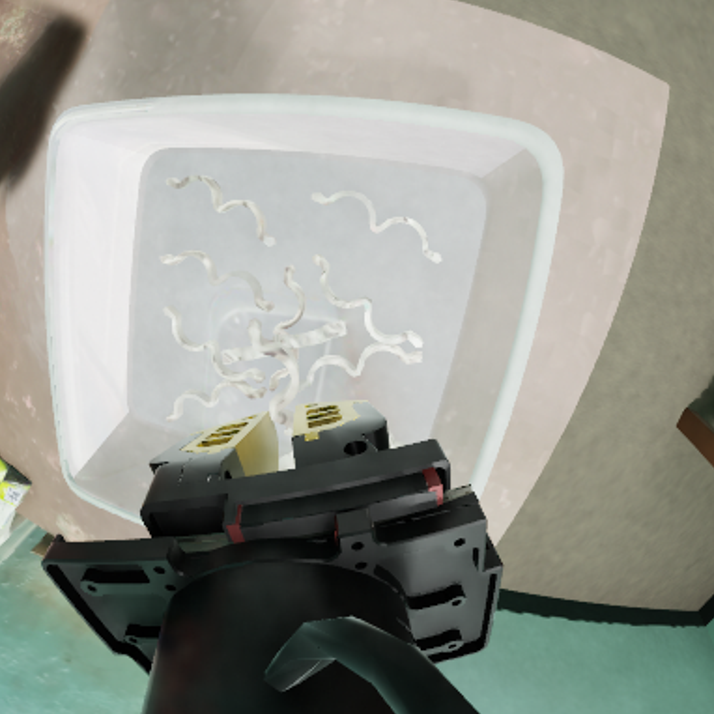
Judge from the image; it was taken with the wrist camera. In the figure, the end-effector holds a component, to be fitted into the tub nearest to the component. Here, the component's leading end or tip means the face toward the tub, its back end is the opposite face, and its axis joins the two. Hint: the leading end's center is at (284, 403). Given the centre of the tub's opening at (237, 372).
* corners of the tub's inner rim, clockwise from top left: (50, 124), (546, 147), (426, 596), (69, 490)
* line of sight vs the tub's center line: 30°
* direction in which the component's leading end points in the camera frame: [0.04, -0.39, 0.92]
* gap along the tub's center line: 9 mm
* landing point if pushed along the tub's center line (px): (290, 394)
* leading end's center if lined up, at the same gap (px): (229, 380)
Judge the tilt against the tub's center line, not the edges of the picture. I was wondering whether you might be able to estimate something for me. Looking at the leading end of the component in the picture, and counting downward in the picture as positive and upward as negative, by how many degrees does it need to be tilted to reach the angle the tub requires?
+7°
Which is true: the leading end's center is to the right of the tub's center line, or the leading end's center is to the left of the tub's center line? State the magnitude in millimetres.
24 mm right
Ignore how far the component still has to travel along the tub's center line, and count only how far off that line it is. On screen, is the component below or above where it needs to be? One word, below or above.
below
